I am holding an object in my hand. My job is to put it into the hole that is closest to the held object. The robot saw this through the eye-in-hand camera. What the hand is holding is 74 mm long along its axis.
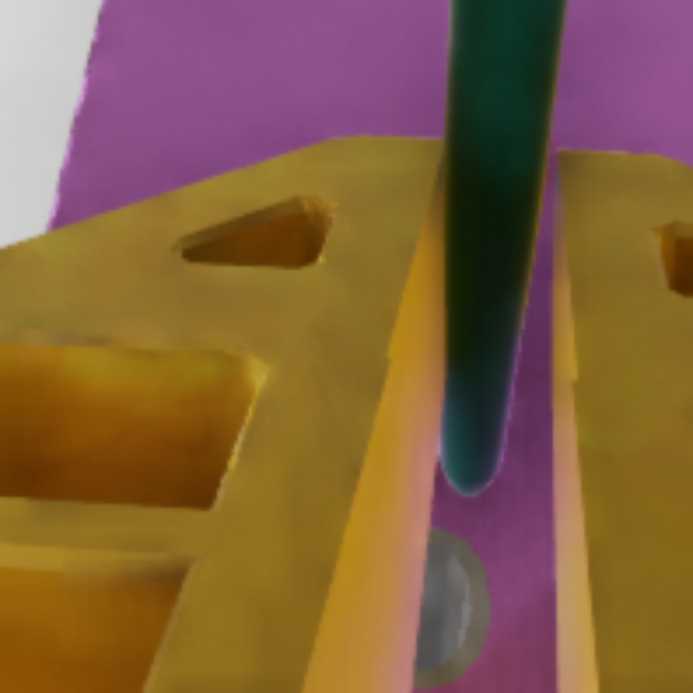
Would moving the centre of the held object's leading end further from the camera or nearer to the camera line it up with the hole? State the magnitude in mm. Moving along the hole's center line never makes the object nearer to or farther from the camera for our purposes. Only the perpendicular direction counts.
Nearer, 2.1 mm

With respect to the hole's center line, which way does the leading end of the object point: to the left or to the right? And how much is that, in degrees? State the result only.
Right, 1 degree

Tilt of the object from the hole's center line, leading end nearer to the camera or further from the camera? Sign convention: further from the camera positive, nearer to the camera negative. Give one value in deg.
2

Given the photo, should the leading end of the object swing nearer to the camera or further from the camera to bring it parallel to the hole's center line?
Nearer

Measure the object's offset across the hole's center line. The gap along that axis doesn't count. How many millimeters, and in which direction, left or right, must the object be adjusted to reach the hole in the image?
3.7 mm, left

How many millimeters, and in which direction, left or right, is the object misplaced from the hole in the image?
3.7 mm, right
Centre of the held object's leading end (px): (468, 484)
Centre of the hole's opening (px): (383, 599)
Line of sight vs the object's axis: 30 degrees
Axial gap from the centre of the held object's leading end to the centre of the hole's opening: 8.1 mm
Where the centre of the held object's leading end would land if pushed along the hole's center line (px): (459, 569)
